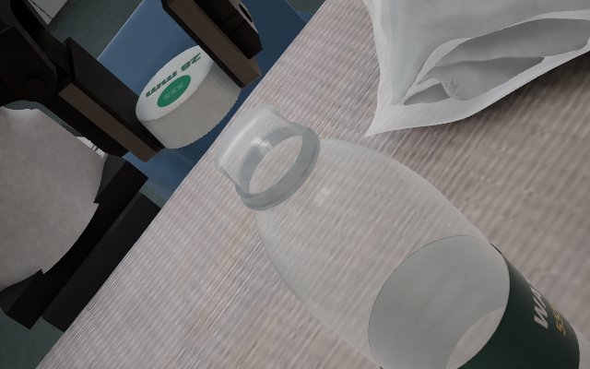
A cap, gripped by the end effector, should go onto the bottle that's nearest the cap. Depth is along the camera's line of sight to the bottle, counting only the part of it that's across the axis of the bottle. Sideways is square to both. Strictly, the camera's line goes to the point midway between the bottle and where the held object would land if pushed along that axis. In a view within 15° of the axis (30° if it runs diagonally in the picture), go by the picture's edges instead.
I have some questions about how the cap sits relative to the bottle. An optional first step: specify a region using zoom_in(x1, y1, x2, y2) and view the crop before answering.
zoom_in(150, 40, 340, 230)
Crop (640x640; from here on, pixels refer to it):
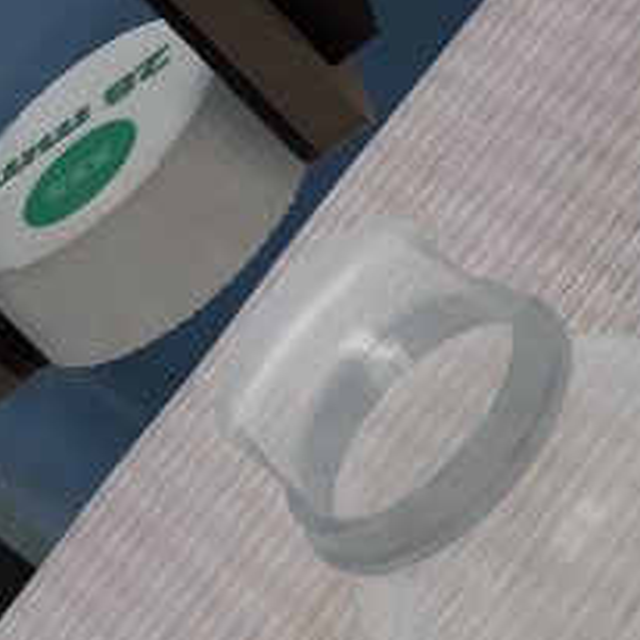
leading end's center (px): (174, 236)
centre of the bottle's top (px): (320, 330)
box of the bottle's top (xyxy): [214, 217, 429, 447]
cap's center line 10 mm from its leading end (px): (100, 158)
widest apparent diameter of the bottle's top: 286 px
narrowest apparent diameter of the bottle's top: 132 px
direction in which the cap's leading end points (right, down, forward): [0.59, 0.63, 0.51]
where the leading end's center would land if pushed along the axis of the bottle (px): (302, 351)
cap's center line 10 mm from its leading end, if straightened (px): (95, 165)
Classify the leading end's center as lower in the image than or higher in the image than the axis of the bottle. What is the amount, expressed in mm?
2.5 mm lower
